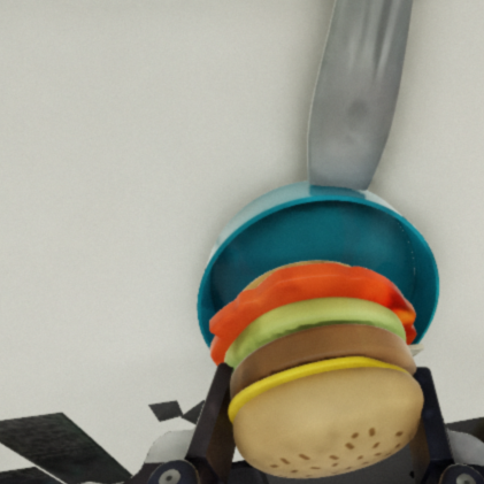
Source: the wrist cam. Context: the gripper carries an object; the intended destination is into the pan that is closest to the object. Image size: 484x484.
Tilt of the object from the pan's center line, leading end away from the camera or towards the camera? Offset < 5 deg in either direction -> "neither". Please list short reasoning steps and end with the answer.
If it were straight, the object would be seen about 38° from end-on
It's seen about 53° from end-on
Its rear end leans 53 - 38 = 15° away from the camera, so its leading end points towards the camera
Answer: Towards
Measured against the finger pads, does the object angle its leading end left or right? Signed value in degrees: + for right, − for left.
-13
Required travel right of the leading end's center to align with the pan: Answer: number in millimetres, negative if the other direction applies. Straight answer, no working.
6.8
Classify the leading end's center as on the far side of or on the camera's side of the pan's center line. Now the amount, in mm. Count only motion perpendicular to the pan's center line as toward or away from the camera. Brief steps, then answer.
Leading end at (307, 311), pan at (325, 322)
Gap along the axis ≈ 11.1 mm
Pushed straight in, it lands at (304, 296)
Its miss has a component of 30.1 px towards the camera
Scale that way ≈ 1.72 px/mm
Offset = 30.1 / 1.72 = 17.5 mm
Answer: Camera's side, 17.5 mm
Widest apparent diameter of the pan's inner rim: 236 px
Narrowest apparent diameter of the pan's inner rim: 189 px
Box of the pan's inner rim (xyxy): [202, 201, 434, 393]
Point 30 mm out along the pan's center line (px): (336, 367)
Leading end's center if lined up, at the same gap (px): (329, 337)
